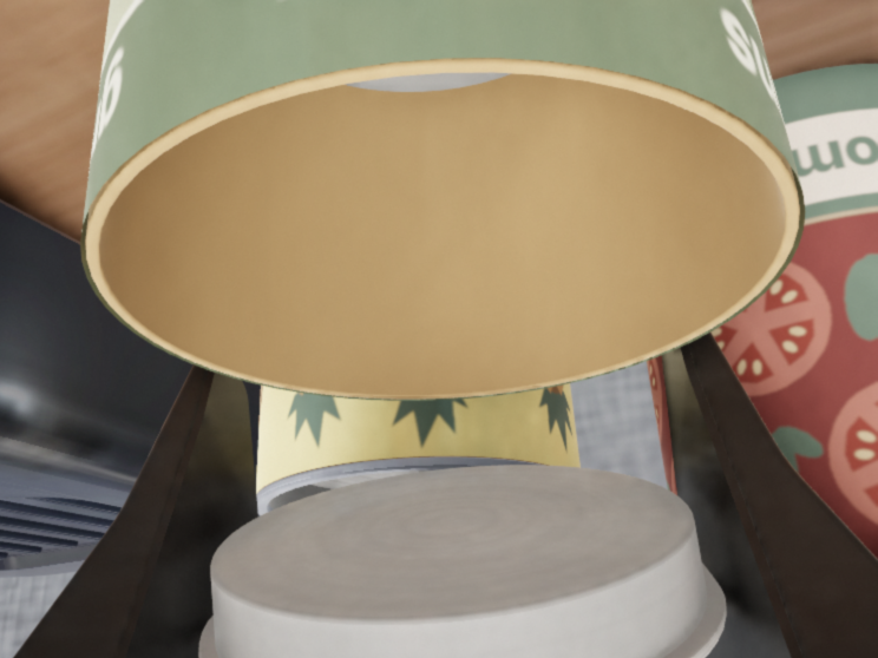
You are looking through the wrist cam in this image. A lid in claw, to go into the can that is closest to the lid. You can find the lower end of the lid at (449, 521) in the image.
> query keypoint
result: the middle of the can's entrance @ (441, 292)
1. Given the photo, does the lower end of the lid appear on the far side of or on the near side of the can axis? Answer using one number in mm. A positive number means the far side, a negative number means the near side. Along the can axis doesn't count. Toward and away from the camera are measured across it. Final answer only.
35

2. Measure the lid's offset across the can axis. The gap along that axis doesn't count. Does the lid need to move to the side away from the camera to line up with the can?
No

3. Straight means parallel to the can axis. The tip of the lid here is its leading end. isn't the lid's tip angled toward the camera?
yes

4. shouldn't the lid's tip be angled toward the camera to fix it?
no

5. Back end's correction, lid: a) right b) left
b

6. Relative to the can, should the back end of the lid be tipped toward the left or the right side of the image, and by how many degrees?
Toward the left side, 3.0 degrees

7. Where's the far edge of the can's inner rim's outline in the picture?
(446, 396)

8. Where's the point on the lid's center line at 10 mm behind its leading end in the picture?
(457, 598)

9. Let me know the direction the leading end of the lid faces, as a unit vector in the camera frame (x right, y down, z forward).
[-0.11, -0.99, -0.07]

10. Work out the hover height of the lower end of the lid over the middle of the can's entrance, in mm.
15 mm

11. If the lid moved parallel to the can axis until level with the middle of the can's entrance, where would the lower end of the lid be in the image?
(443, 407)
